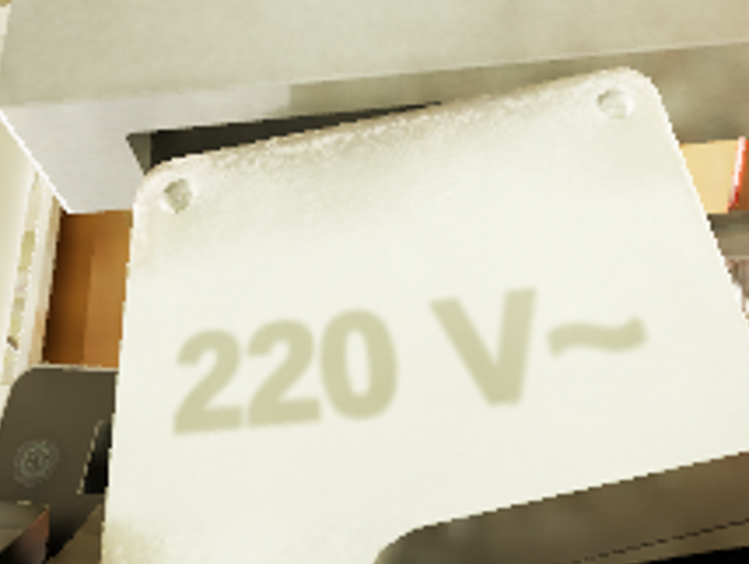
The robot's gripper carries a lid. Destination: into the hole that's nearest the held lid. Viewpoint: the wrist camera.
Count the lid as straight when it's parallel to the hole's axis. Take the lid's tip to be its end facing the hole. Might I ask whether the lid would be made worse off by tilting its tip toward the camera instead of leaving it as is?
No

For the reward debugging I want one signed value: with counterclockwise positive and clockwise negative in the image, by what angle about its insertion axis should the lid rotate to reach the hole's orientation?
-11°

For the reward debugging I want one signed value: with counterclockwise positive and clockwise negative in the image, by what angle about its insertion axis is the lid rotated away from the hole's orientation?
11°

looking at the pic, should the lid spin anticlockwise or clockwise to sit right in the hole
clockwise
